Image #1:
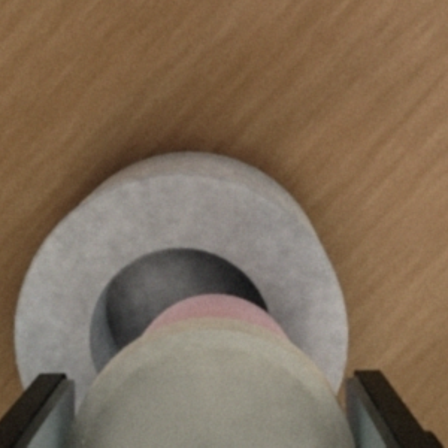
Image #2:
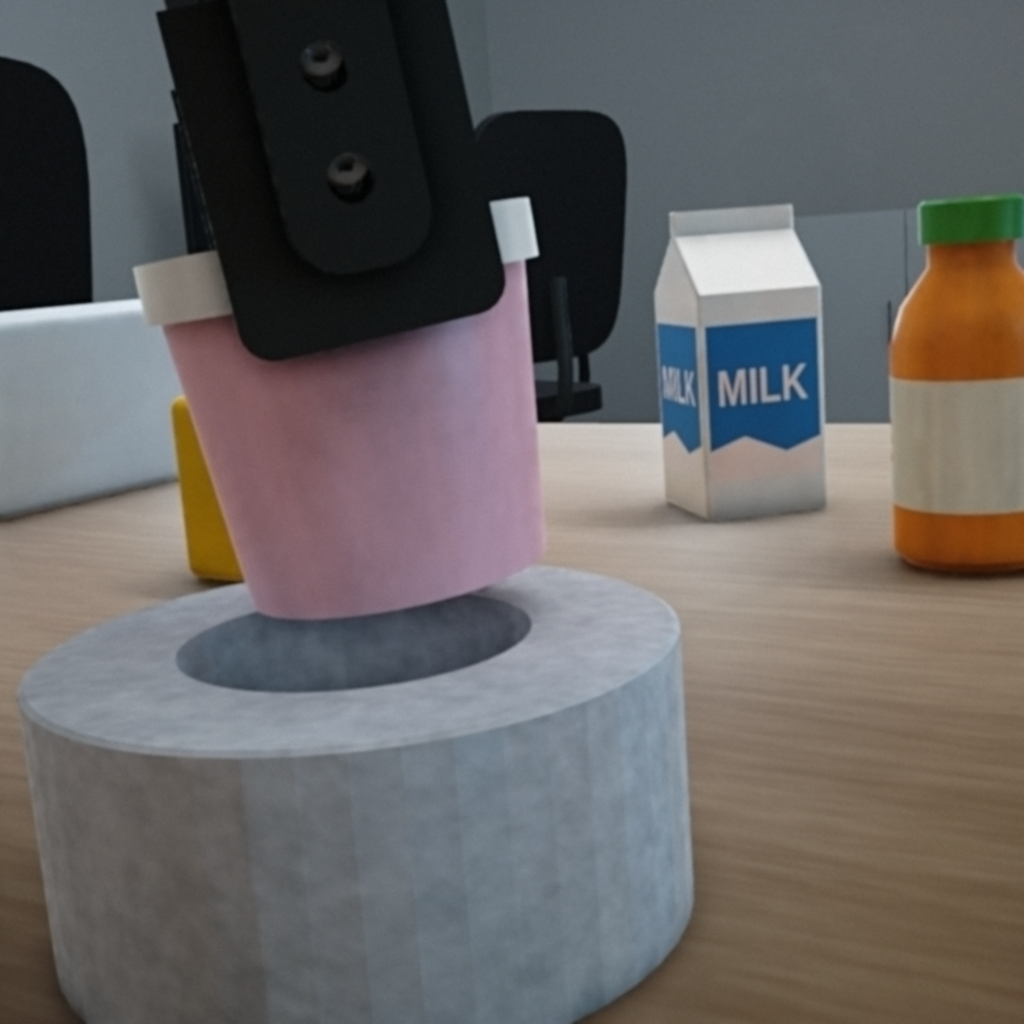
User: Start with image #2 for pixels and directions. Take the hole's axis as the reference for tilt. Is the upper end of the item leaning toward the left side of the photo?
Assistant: Yes

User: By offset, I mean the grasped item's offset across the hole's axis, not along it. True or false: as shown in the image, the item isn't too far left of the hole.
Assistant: True

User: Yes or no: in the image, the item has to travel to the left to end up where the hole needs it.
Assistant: Yes

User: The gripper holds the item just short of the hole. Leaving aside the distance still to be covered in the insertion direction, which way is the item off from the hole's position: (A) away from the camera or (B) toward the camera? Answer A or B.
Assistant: A

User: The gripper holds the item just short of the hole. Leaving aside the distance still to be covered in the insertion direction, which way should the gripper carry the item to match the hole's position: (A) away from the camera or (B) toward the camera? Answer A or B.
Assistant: B

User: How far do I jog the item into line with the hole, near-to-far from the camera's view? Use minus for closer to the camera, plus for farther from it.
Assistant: -10.0 mm
